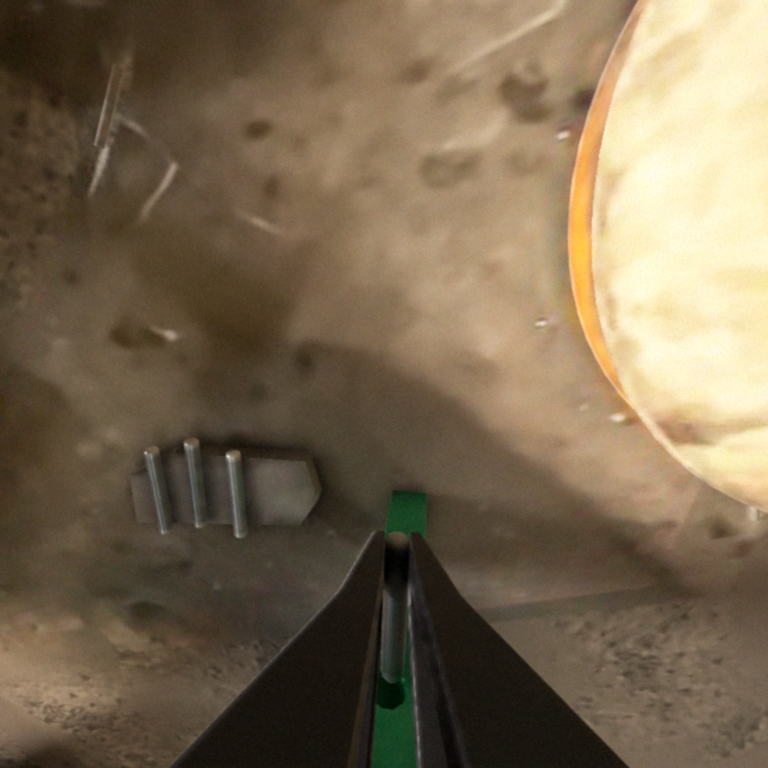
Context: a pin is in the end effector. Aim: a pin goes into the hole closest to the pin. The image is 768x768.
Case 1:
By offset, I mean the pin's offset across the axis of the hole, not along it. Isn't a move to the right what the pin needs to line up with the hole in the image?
No
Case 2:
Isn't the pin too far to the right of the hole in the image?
Yes
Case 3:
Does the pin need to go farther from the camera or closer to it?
Closer to the camera, by 3.1 mm.
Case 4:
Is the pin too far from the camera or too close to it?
Too far from the camera, by 3.1 mm.
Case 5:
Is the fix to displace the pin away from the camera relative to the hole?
No
